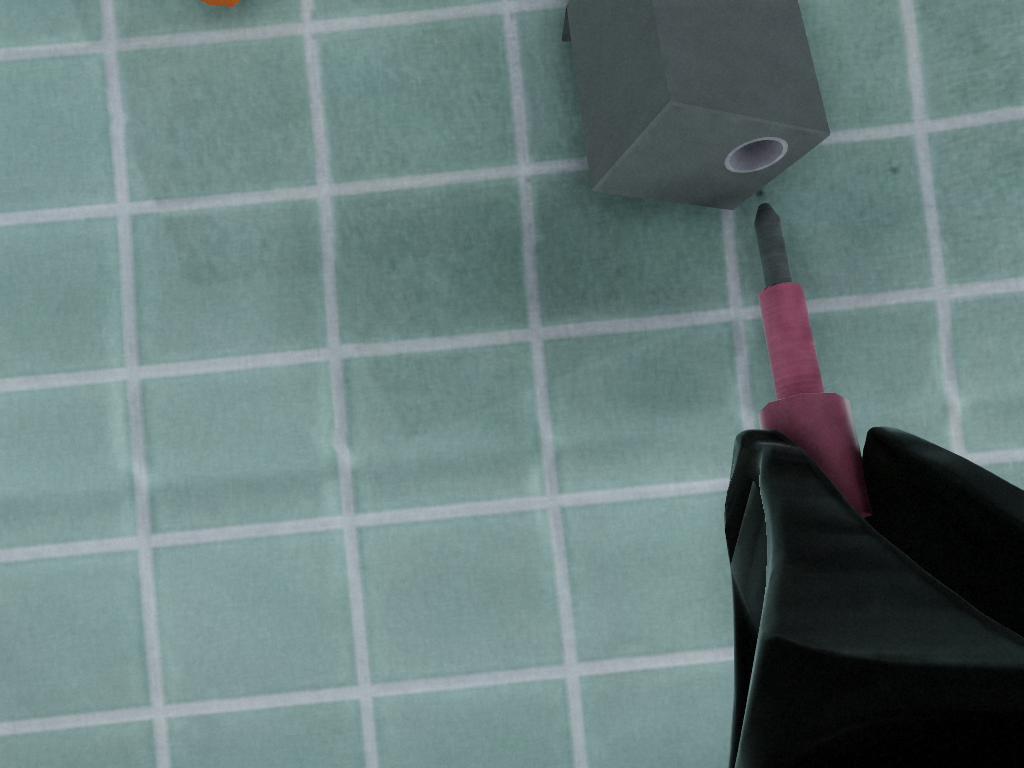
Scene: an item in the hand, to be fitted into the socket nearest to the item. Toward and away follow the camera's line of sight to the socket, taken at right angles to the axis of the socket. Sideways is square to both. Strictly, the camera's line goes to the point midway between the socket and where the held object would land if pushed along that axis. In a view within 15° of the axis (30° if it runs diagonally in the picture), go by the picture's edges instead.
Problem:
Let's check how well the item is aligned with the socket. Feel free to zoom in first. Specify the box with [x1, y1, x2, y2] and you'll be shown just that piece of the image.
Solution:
[610, 90, 900, 380]
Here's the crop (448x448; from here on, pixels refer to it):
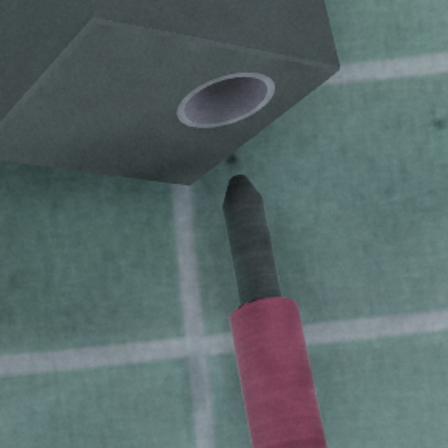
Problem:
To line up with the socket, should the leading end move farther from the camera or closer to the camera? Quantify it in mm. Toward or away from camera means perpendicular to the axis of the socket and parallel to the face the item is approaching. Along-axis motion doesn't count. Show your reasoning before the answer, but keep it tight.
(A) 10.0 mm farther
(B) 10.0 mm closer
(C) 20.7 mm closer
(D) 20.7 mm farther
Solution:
Leading end at (237, 177), socket at (225, 101)
Gap along the axis ≈ 5.4 mm
Pushed straight in, it lands at (229, 140)
Its miss has a component of 38.9 px farther from the camera
Scale that way ≈ 3.9 px/mm
Offset = 38.9 / 3.9 = 10.0 mm
Answer: B
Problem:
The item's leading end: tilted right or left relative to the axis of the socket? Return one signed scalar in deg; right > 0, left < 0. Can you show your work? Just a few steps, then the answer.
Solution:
Leading end at (237, 177)
30 mm back along its center line: (278, 391)
If it were straight, that would be at (283, 399)
The difference has a component of 3.5 px left
At about 9.04 px/mm, that's 3.5 / 9.04 = 0.4 mm
Its rear end leans asin(0.4 / 30) = 1° that way, so its leading end points right
Answer: 1
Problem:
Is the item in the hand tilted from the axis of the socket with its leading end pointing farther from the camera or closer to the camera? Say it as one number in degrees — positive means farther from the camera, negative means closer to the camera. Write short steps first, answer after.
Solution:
Leading end at (237, 177)
30 mm back along its center line: (278, 391)
If it were straight, that would be at (283, 399)
The difference has a component of 7.1 px closer to the camera
At about 2.12 px/mm, that's 7.1 / 2.12 = 3.3 mm
Its rear end leans asin(3.3 / 30) = 6° that way, so its leading end points farther from the camera
Answer: 6
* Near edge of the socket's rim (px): (221, 80)
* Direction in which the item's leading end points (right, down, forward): [-0.03, -0.94, 0.35]
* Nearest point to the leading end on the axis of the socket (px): (233, 140)
